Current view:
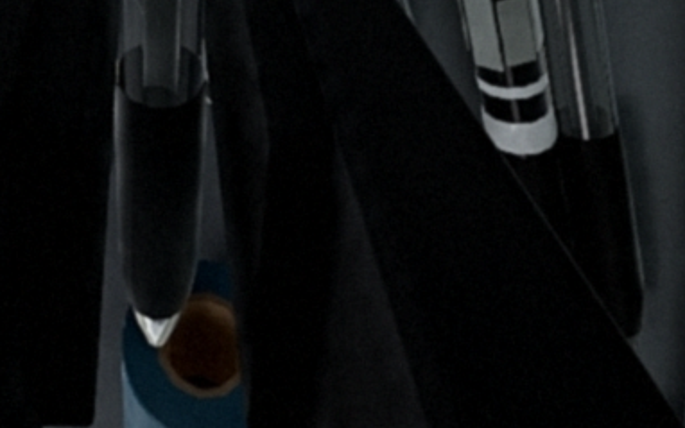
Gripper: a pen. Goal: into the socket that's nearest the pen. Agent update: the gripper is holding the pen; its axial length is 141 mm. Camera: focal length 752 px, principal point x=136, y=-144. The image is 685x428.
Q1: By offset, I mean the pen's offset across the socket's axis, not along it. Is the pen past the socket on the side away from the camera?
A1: No

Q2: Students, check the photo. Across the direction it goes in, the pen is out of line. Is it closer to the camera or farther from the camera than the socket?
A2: Closer

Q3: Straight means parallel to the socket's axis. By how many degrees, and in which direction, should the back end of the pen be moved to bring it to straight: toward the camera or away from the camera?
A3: 4°, toward the camera

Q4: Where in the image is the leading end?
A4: x=157, y=339

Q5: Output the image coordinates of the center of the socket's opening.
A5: x=204, y=342

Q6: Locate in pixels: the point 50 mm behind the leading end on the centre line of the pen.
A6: x=160, y=115

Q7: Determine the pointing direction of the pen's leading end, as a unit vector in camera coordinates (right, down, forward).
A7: [0.01, 0.86, 0.51]

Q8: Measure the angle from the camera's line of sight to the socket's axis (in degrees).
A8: 22°

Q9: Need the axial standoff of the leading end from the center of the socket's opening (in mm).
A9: 1.6 mm

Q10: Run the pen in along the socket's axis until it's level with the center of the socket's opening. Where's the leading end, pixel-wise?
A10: x=157, y=344

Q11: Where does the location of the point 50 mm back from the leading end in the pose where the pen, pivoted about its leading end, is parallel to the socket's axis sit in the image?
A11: x=161, y=142

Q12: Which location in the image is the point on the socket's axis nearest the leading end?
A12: x=204, y=337
